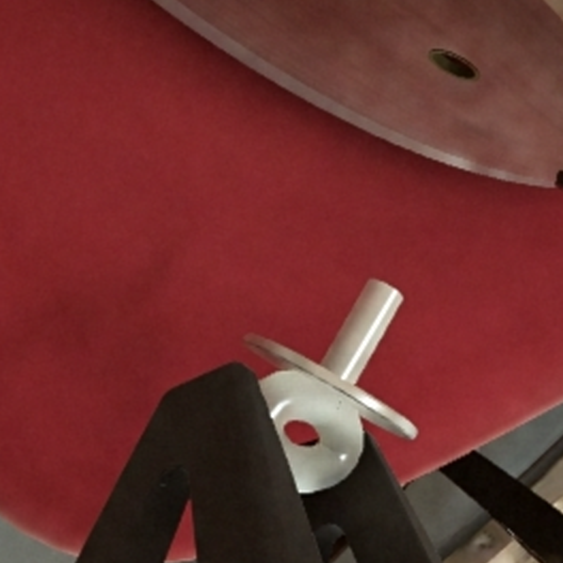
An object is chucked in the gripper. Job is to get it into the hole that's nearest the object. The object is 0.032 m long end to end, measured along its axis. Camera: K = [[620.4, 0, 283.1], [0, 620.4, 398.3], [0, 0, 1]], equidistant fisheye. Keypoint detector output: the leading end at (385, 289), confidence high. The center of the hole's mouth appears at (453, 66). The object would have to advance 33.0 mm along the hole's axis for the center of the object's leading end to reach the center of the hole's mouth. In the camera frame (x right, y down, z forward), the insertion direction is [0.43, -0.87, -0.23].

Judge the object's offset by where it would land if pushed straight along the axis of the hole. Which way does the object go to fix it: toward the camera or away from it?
Toward the camera, 2.9 mm.
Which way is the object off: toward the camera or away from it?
Away from the camera, 2.9 mm.
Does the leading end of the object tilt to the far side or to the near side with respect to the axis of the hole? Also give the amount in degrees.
far side, 14.0°
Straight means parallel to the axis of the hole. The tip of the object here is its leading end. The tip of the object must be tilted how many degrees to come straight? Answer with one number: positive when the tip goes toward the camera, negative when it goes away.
+14.0°
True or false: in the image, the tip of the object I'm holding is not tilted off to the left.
True
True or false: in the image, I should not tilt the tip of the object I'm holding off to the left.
False
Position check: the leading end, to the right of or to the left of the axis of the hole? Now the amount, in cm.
right, 0.52 cm
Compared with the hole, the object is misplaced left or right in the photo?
Right
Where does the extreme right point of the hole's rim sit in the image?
(474, 76)
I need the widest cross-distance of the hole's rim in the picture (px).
45 px
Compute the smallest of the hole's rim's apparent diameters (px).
16 px
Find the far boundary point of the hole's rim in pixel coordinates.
(450, 73)
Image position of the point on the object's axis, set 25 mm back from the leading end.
(296, 444)
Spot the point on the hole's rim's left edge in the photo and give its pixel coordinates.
(432, 57)
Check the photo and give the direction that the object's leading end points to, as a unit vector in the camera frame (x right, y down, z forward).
[0.50, -0.87, 0.01]
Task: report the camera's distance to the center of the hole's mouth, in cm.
9.1 cm
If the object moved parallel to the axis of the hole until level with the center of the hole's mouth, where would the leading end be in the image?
(483, 89)
